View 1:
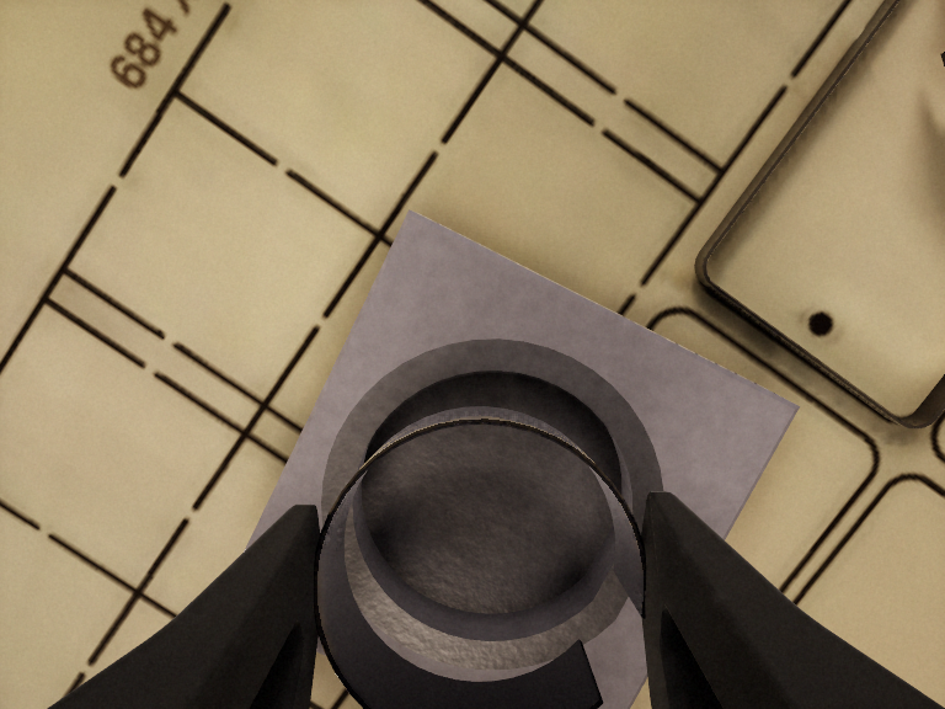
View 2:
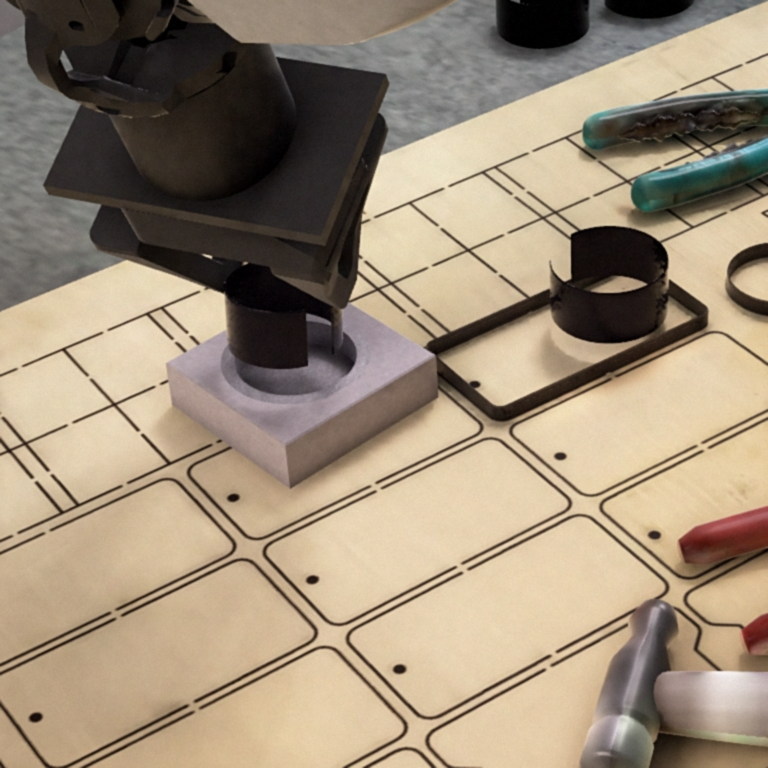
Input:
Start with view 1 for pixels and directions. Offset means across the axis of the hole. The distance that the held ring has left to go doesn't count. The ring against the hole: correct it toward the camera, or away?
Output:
toward the camera
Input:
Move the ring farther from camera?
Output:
No
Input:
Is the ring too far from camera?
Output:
Yes
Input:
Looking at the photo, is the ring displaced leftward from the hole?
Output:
Yes
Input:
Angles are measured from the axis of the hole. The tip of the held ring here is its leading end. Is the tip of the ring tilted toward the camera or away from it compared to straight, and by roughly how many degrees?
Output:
Away from the camera, 7°
